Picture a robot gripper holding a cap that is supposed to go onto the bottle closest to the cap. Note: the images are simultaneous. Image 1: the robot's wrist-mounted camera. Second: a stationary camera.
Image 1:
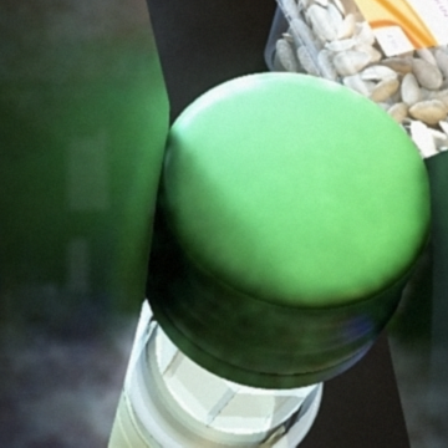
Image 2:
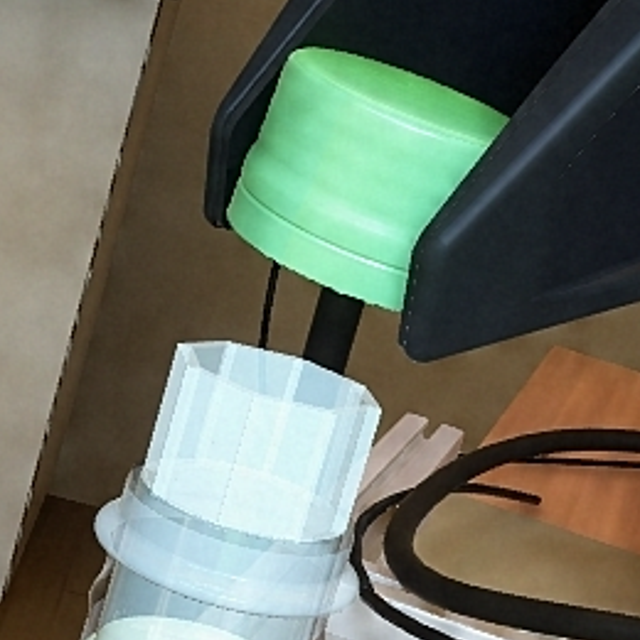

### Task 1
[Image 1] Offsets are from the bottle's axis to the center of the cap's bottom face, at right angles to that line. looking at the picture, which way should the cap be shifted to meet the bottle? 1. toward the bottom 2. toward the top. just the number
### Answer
2
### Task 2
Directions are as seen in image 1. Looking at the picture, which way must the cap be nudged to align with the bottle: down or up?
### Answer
Up
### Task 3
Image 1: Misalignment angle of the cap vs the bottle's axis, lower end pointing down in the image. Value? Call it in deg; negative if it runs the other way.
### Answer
+2
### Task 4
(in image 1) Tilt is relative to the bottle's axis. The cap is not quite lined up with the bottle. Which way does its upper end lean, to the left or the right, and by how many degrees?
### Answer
To the left, 7°
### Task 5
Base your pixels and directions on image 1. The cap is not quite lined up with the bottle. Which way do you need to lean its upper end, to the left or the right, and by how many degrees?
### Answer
To the right, 7°
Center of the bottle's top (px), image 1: (266, 309)
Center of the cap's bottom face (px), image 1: (267, 266)
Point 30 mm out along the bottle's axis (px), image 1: (364, 180)
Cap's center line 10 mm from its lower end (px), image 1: (285, 216)
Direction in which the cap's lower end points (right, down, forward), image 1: [-0.14, 0.61, 0.78]
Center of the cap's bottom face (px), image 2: (355, 259)
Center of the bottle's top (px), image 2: (279, 376)
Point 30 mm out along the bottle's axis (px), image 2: (366, 74)
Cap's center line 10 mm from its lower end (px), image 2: (393, 162)
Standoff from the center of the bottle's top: 13 mm
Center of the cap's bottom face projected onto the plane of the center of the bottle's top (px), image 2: (317, 390)
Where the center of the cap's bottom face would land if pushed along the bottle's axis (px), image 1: (233, 315)
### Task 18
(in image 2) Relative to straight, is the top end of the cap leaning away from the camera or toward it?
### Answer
It leans 6 degrees toward the camera.
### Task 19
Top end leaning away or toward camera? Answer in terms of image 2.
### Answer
toward
